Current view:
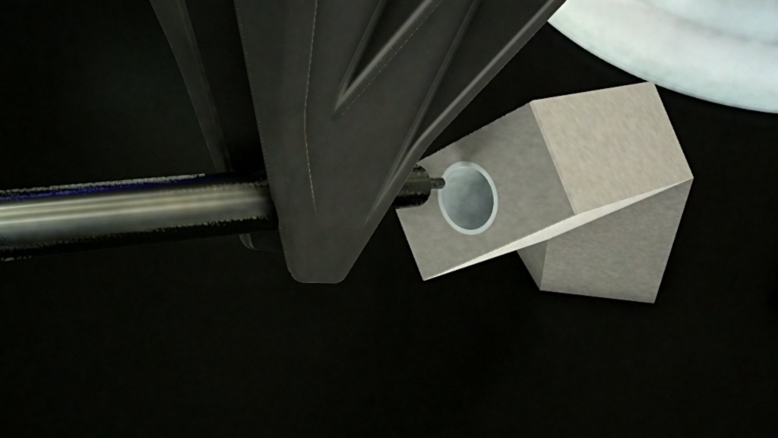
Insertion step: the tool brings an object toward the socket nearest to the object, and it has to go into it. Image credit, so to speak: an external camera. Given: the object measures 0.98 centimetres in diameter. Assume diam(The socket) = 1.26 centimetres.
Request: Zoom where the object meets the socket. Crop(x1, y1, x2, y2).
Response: crop(320, 50, 530, 260)
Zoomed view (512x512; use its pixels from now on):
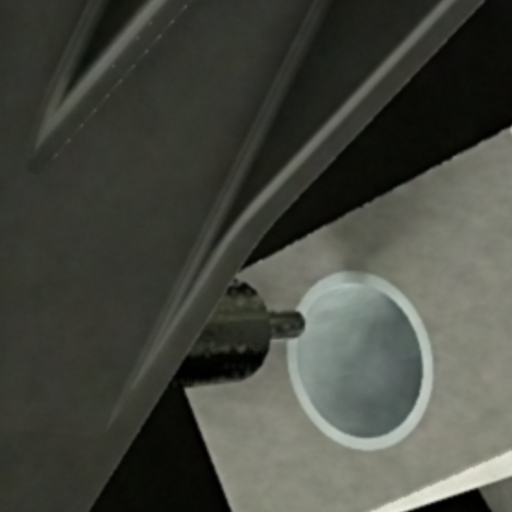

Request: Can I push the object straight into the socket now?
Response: Not yet. Tilt the object's back end 4° toward the bottom of the picture and 3° away from the viewer, pivoting on its leading end. Move the object 4.0 mm toward the bottom of the picture. Then slide it straight in.

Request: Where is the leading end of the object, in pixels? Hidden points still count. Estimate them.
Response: (299, 323)

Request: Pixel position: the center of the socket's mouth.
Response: (358, 361)

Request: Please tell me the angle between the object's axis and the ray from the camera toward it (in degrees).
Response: 36°

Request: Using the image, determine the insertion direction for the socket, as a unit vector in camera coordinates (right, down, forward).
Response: [0.64, -0.17, 0.75]

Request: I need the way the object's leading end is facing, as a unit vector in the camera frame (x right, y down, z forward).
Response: [0.62, -0.08, 0.78]

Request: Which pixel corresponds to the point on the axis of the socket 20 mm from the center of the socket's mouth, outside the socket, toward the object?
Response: (200, 401)

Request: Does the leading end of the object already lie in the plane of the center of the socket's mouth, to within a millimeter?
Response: no

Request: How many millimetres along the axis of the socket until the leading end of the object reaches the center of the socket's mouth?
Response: 7.2 mm

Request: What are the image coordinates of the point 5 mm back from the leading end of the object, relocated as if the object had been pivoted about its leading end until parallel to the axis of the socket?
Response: (260, 332)

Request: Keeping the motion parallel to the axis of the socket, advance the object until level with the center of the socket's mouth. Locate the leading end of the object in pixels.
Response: (354, 310)
